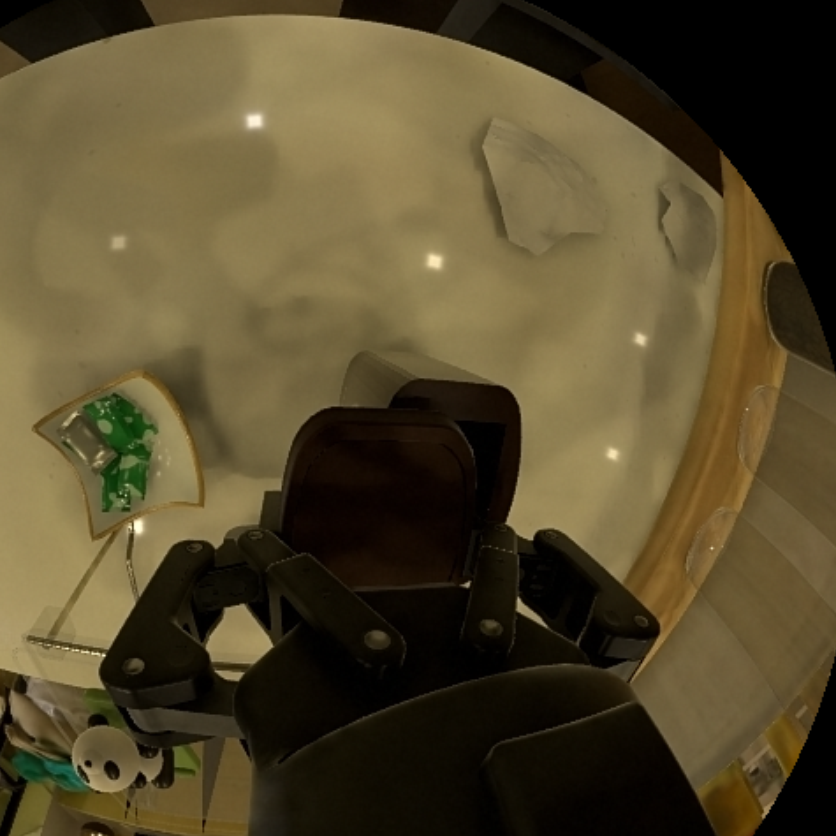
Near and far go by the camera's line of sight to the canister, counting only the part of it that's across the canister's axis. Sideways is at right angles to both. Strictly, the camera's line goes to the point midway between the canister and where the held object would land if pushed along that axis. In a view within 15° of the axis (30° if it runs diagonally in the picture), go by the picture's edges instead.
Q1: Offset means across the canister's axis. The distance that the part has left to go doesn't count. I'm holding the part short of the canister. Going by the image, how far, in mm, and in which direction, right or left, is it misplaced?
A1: 32.0 mm, left
